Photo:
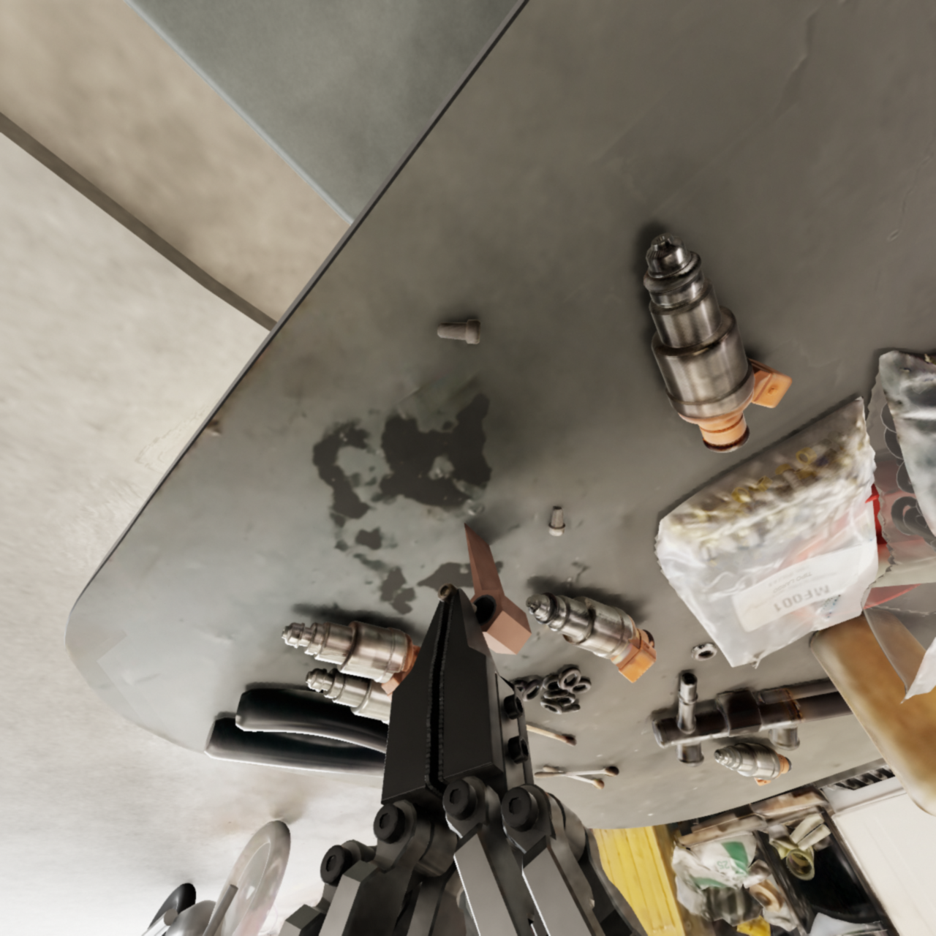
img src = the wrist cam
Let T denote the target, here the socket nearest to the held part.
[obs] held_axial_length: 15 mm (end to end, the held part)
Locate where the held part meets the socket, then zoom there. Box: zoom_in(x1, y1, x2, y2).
zoom_in(420, 560, 520, 660)
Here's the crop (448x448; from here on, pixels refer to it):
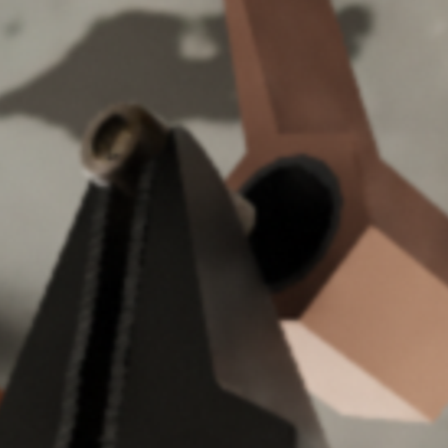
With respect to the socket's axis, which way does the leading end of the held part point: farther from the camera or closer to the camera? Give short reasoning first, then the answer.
If it were straight, the held part would be seen about 45° from end-on
It's seen about 47° from end-on
Its tail end leans 47 - 45 = 2° farther from the camera, so its leading end points closer to the camera
Final answer: closer
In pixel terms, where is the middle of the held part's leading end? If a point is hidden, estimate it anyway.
(240, 227)
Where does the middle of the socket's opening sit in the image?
(278, 223)
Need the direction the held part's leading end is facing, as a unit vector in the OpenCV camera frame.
[0.62, 0.58, 0.53]
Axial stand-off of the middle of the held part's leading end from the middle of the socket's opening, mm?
2.5 mm
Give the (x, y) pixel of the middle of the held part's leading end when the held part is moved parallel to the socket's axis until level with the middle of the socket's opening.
(259, 241)
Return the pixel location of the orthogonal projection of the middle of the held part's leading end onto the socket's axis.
(260, 209)
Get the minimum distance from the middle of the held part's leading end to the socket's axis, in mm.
2.0 mm
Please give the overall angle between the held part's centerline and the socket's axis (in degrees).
3 deg
